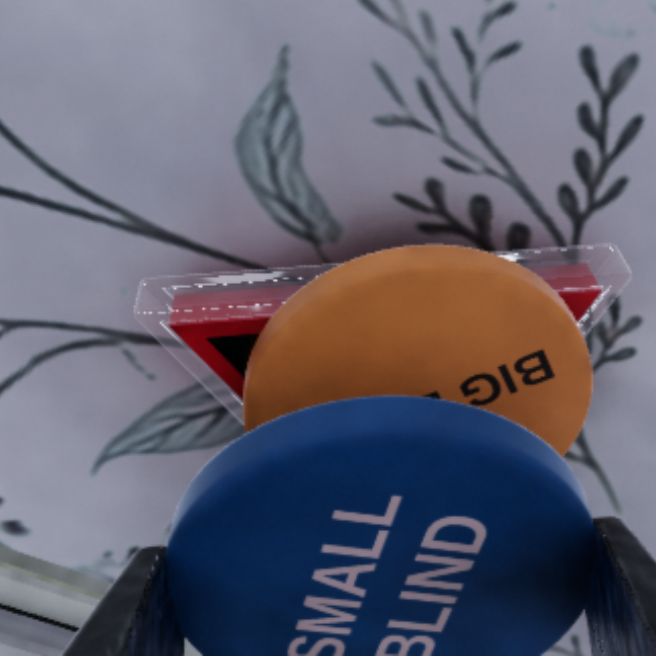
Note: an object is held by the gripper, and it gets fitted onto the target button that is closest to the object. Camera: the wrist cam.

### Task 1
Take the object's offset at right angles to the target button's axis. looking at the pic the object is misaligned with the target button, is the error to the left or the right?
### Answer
to the left
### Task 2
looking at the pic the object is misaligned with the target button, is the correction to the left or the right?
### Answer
to the right
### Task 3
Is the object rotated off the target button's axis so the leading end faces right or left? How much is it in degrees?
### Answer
4 deg right
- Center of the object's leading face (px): (382, 546)
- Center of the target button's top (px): (422, 412)
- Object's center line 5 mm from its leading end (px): (384, 583)
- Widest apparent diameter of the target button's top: 355 px
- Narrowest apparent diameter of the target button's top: 259 px
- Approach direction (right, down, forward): [-0.12, -0.52, 0.84]
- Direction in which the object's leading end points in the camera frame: [-0.06, -0.53, 0.84]
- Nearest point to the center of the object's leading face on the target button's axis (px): (446, 538)
